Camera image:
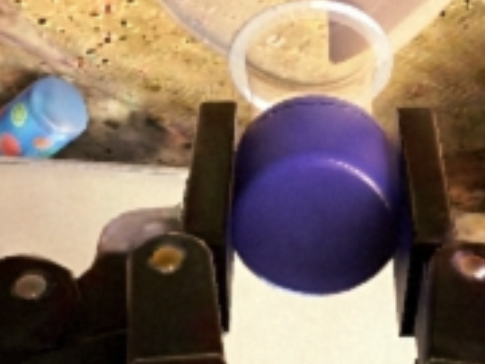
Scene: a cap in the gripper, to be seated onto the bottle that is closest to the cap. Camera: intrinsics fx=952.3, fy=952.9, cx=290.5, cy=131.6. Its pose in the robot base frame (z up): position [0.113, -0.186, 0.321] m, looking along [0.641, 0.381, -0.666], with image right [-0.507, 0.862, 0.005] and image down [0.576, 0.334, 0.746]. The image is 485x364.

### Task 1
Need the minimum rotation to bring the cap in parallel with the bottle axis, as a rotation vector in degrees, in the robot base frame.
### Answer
[-11, 16, 0]
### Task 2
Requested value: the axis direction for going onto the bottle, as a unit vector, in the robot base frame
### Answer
[0.00, 0.00, -1.00]
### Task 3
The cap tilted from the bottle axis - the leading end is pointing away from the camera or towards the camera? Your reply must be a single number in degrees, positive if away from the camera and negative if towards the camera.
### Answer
+19
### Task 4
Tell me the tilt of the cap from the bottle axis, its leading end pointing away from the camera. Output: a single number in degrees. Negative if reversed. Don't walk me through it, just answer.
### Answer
+19
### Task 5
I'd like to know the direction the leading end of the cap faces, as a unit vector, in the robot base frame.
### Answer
[0.27, 0.18, -0.95]
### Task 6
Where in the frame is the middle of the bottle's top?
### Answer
(312, 132)
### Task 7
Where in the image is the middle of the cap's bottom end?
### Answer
(314, 163)
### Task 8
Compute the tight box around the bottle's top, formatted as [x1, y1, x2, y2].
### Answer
[252, 90, 373, 170]
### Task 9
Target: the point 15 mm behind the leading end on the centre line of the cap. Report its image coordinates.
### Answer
(315, 209)
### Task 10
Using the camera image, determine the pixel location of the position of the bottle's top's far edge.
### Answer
(313, 171)
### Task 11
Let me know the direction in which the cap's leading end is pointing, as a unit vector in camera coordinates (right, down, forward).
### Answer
[0.01, -0.49, 0.87]
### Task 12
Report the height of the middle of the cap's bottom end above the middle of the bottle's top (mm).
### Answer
8.3
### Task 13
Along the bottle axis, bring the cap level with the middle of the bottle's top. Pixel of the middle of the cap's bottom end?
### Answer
(313, 129)
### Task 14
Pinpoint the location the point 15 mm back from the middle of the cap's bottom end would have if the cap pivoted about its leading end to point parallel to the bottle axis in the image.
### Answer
(316, 230)
